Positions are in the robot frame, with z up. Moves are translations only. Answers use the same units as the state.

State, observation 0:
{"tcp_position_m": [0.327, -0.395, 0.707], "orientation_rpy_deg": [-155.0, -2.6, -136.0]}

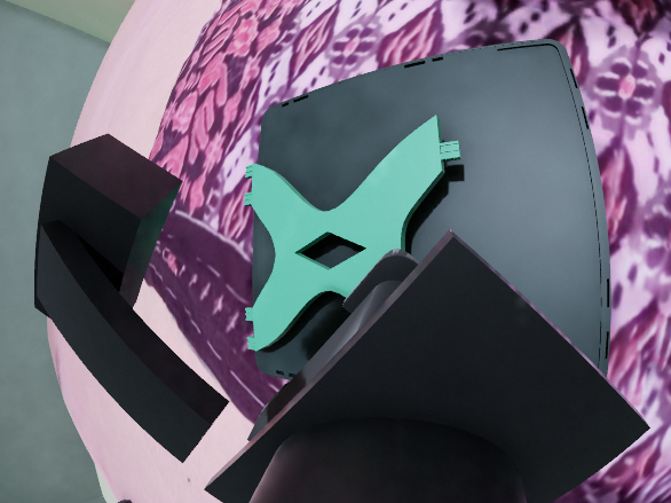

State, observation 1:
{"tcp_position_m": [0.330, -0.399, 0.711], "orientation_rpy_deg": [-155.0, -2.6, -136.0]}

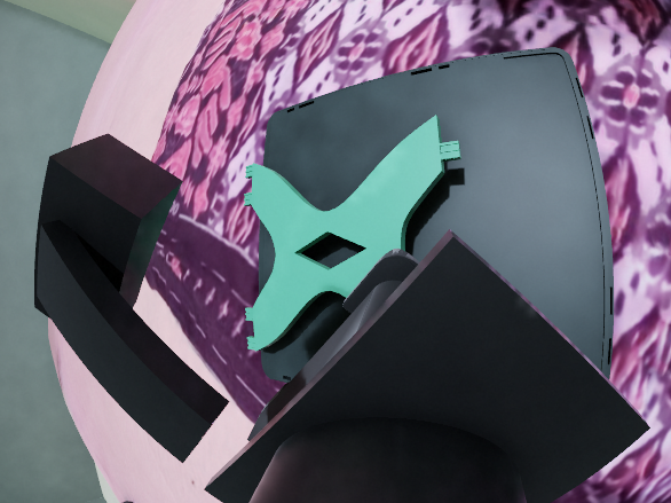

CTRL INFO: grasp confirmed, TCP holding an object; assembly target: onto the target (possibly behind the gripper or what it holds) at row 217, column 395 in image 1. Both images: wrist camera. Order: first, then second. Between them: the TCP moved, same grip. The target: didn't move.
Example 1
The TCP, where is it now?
[0.330, -0.399, 0.711]
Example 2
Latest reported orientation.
[-155.0, -2.6, -136.0]
